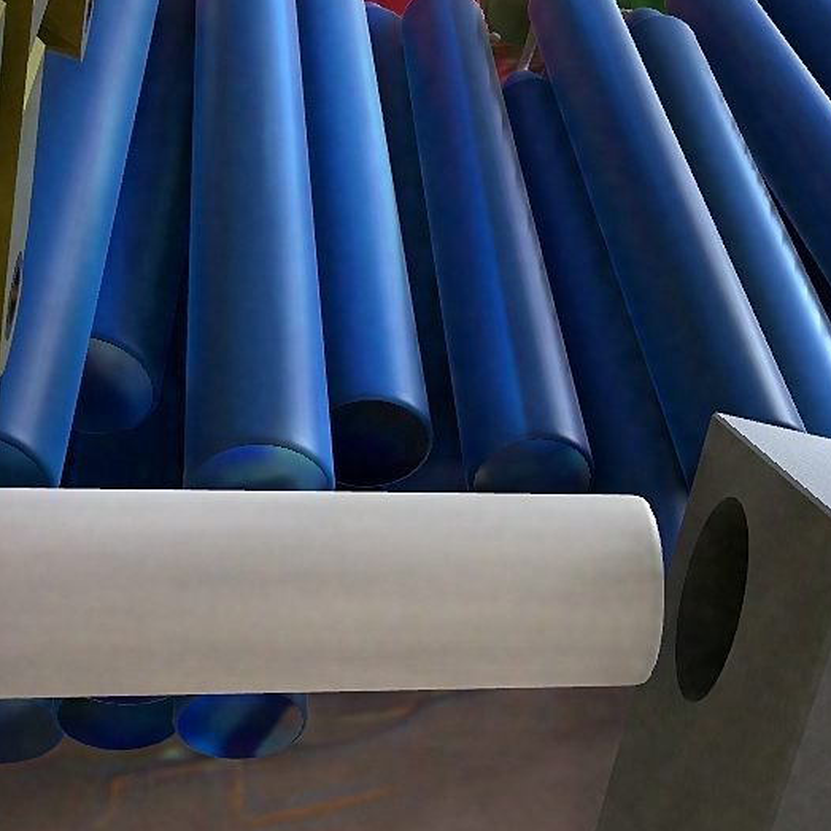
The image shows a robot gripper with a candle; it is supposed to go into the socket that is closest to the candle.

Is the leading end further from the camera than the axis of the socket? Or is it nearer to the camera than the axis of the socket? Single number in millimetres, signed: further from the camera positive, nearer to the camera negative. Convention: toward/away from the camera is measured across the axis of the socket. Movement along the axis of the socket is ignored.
0

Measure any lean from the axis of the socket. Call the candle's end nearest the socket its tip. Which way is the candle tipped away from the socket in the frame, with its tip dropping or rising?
rising

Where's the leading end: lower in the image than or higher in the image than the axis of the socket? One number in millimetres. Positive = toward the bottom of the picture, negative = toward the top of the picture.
1
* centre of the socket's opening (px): (709, 599)
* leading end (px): (643, 590)
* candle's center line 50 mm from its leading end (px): (221, 591)
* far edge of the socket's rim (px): (681, 593)
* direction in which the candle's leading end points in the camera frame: [0.98, 0.00, 0.20]
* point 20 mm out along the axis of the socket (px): (554, 568)
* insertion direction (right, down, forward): [0.96, 0.19, 0.20]
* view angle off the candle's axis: 76°
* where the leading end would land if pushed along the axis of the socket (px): (708, 603)
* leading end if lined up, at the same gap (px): (644, 586)
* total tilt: 11°
